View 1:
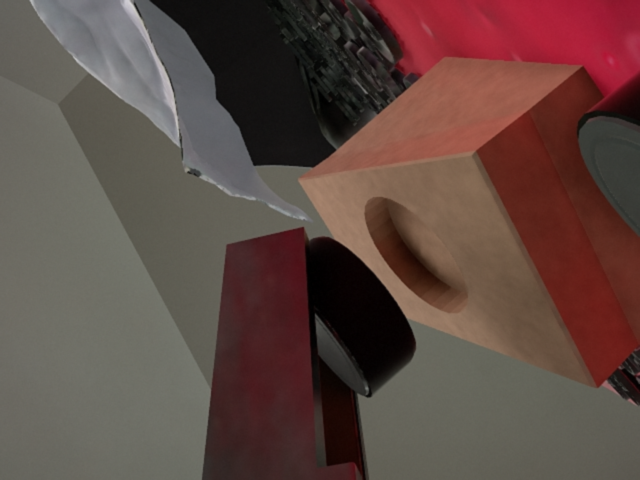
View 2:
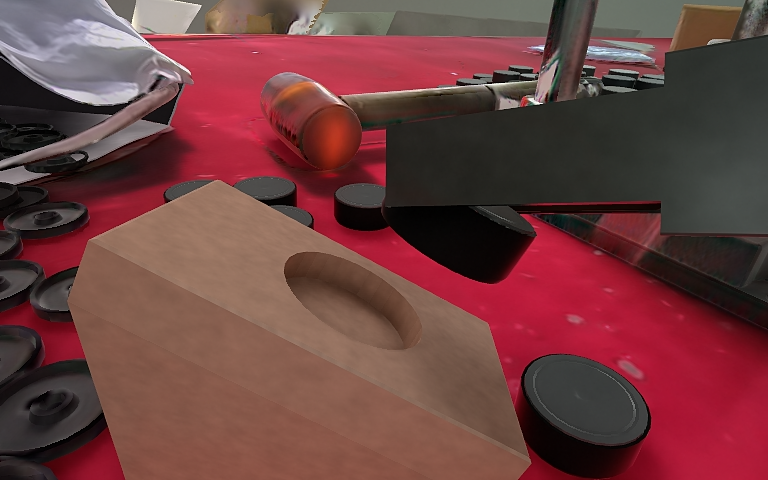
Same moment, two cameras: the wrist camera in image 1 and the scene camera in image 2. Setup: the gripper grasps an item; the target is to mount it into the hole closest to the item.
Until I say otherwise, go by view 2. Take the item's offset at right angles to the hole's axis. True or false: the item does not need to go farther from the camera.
True
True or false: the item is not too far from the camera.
False
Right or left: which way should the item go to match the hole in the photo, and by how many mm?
Left, 10.9 mm
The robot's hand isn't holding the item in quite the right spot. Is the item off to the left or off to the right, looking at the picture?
It's off to the right.
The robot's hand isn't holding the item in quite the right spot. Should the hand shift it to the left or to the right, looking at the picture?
It should shift it to the left.
